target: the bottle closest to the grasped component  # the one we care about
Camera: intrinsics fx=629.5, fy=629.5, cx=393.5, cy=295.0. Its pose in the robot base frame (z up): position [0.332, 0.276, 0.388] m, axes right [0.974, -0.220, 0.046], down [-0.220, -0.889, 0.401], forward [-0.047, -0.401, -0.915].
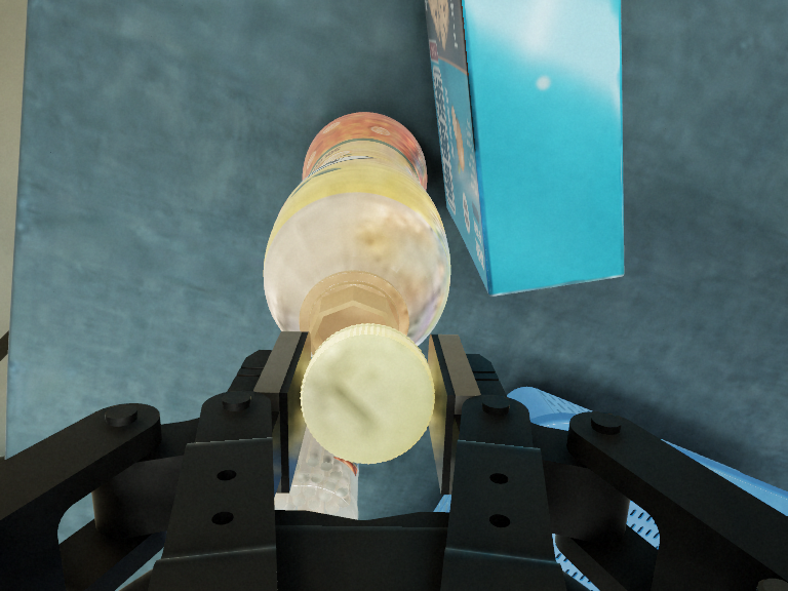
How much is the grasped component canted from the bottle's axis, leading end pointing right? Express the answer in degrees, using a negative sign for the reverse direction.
1

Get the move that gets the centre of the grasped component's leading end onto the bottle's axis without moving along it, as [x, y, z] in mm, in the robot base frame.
[-3.8, 1.0, 0.0]
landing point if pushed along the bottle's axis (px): [367, 343]
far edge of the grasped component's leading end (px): [368, 448]
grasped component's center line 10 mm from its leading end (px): [368, 395]
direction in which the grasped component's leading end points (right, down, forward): [-0.04, -0.07, 1.00]
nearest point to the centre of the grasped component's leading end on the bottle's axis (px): [352, 386]
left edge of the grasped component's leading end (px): [304, 386]
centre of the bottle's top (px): [353, 342]

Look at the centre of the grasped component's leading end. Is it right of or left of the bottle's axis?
right

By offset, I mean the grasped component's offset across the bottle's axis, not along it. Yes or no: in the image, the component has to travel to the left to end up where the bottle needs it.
Yes

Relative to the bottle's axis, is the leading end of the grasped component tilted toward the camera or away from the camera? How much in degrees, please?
away, 20°

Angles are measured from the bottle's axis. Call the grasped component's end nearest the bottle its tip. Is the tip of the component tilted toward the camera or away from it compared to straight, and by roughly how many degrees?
Away from the camera, 20°

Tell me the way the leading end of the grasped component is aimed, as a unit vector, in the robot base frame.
[-0.07, -0.33, -0.94]
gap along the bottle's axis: 22 mm
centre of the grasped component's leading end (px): [368, 386]

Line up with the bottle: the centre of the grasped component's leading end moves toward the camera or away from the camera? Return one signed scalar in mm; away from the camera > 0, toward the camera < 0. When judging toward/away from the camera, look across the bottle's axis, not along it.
0

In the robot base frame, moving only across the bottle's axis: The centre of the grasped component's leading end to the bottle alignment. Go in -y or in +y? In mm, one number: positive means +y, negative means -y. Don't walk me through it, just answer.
1
